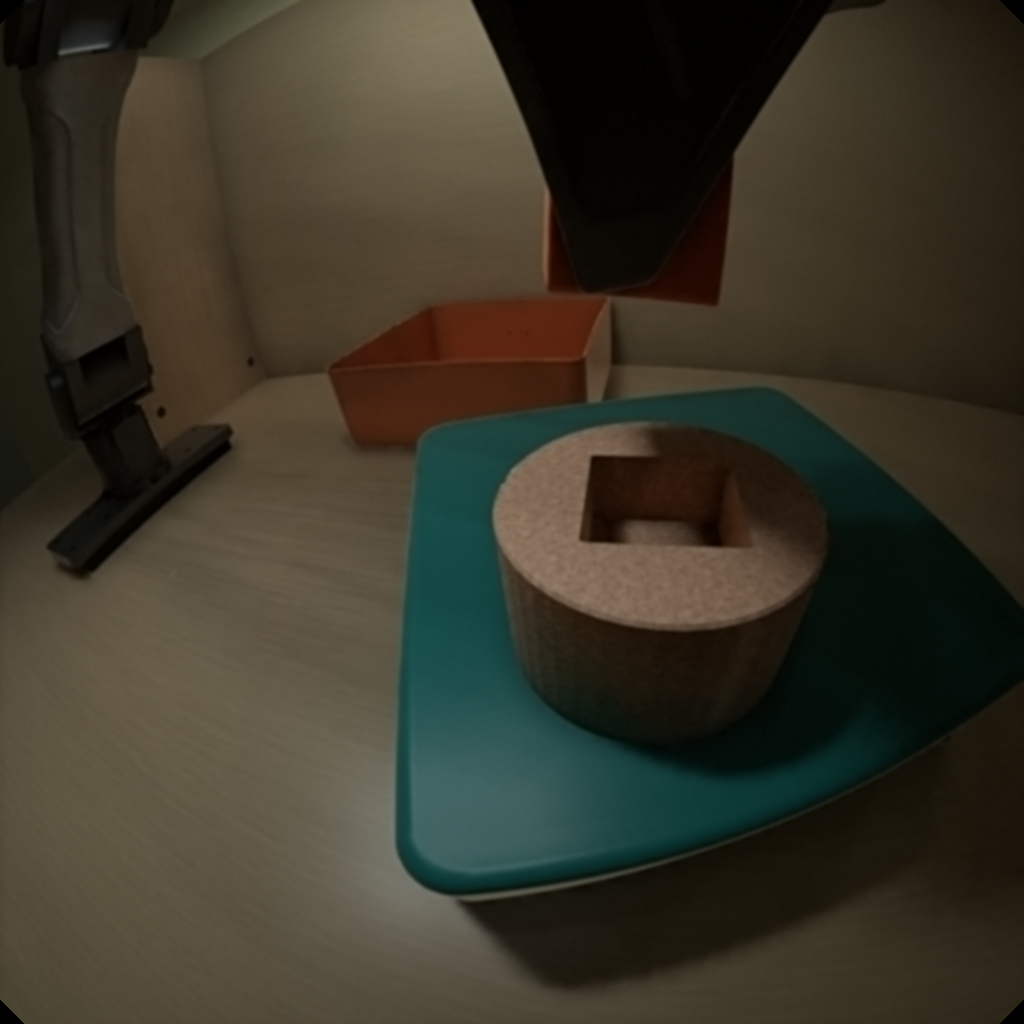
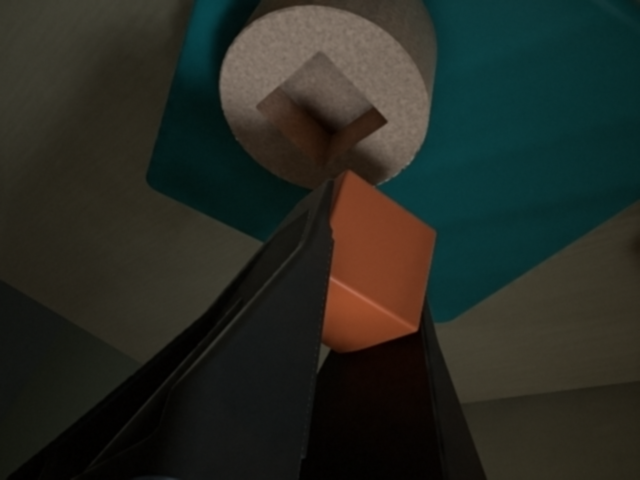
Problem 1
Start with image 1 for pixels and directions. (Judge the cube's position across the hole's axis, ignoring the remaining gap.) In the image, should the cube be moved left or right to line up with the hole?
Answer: Right
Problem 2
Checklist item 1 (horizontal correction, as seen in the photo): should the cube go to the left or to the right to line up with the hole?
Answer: Right
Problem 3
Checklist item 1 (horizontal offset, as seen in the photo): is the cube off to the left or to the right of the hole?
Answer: Left
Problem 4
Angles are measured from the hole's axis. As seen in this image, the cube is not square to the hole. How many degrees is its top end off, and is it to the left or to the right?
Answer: 6 degrees, to the right
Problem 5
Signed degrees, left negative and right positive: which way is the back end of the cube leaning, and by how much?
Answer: +6°
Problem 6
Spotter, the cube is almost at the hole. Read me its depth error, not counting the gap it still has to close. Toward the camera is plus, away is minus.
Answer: -18.0 mm
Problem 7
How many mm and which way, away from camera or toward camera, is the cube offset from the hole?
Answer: 18.0 mm away from the camera.
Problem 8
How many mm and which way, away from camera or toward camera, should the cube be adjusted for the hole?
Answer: 18.0 mm toward the camera.
